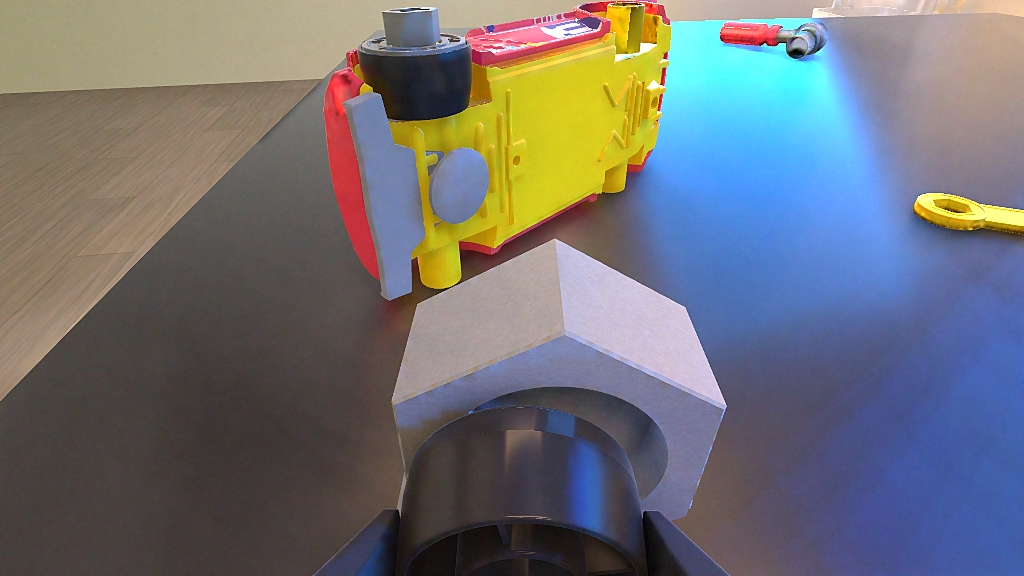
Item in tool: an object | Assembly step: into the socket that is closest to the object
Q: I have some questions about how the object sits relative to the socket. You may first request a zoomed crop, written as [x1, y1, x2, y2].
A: [280, 126, 730, 576]
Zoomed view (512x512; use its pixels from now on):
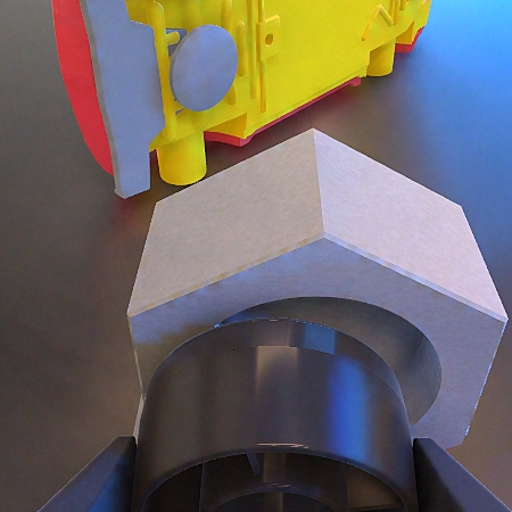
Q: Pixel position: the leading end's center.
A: (273, 406)
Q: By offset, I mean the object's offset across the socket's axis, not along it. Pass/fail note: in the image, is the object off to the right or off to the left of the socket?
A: Off to the left
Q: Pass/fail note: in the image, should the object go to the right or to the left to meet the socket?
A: To the right
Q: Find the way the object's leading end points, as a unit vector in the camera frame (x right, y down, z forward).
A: [0.01, -0.53, 0.85]
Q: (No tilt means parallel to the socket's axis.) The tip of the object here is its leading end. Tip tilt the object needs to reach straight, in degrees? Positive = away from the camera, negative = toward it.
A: -3.1°
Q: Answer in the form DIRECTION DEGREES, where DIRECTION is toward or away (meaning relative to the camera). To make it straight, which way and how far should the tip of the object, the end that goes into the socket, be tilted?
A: toward 3.1
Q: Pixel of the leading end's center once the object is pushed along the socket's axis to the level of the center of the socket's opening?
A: (273, 387)
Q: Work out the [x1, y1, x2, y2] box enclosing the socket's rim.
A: [183, 296, 441, 456]
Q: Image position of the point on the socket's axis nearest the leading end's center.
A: (312, 406)
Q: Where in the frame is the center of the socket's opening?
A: (311, 386)
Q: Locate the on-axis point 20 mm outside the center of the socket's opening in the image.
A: (317, 491)
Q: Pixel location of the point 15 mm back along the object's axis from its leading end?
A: (274, 484)
